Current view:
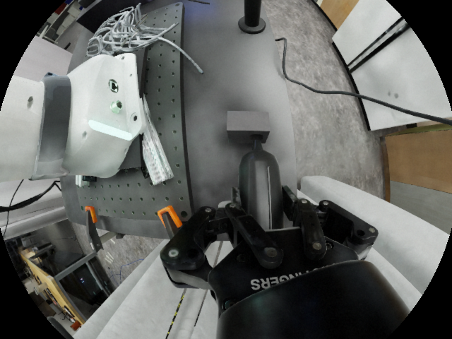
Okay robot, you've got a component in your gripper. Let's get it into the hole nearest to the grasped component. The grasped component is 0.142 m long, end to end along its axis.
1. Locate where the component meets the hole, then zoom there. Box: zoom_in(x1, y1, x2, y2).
zoom_in(200, 90, 300, 190)
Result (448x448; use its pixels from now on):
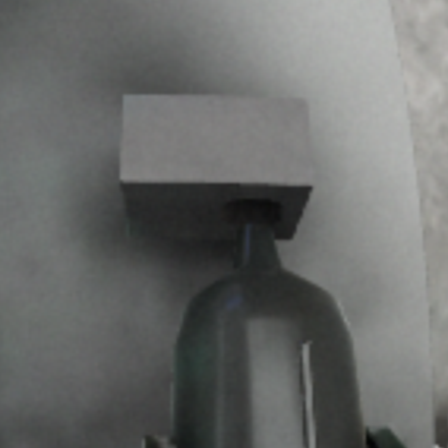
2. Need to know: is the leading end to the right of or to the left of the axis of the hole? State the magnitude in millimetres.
0.3 mm right
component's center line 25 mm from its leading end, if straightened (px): [257, 319]
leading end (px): [254, 231]
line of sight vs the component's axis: 58 degrees
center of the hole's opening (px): [252, 212]
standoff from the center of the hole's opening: 5.8 mm
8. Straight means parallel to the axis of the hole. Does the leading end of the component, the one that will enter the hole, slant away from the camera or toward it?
away
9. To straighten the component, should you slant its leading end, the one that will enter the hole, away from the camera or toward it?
toward
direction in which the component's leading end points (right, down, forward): [0.03, -0.93, 0.37]
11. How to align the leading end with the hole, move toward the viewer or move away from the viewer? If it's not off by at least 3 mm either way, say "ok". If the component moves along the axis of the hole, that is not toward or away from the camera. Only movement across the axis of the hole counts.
ok
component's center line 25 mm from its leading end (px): [260, 314]
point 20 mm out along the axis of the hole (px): [254, 280]
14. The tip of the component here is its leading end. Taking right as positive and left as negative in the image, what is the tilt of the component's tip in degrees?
-2°
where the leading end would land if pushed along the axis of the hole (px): [253, 212]
